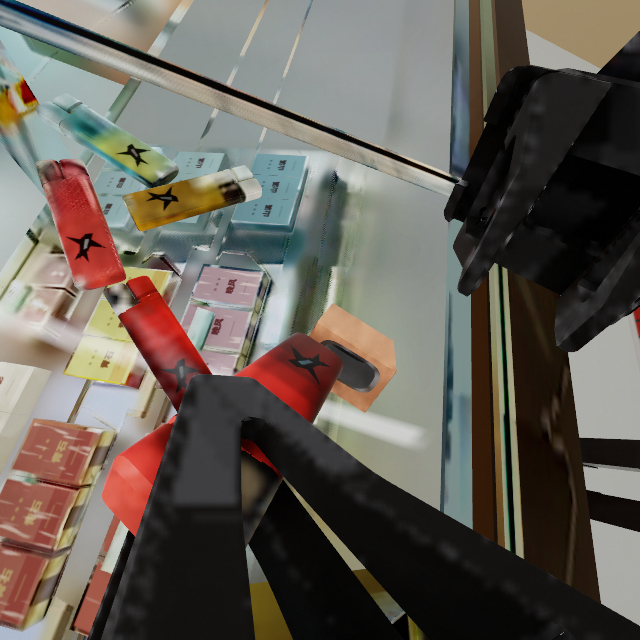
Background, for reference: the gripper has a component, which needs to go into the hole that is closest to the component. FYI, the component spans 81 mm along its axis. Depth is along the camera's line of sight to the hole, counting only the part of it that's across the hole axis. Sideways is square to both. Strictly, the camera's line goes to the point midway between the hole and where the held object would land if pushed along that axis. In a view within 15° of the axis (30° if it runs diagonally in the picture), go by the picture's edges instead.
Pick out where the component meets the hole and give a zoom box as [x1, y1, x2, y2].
[230, 250, 420, 440]
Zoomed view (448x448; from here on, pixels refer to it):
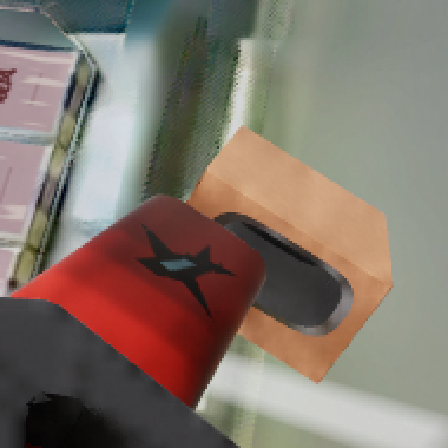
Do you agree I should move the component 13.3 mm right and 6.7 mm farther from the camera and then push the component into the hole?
Not yet. Swing the component's rear end 4.6 deg right, pivoting on its leading end. Then make that move, and guide it straight in.
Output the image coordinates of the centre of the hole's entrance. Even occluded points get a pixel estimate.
(273, 275)
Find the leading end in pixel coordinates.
(204, 244)
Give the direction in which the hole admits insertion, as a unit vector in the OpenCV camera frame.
[0.20, -0.25, 0.95]
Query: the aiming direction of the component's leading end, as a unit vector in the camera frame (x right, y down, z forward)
[0.26, -0.20, 0.94]
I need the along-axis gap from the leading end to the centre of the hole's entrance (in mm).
14.8 mm
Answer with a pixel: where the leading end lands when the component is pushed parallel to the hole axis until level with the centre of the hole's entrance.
(220, 215)
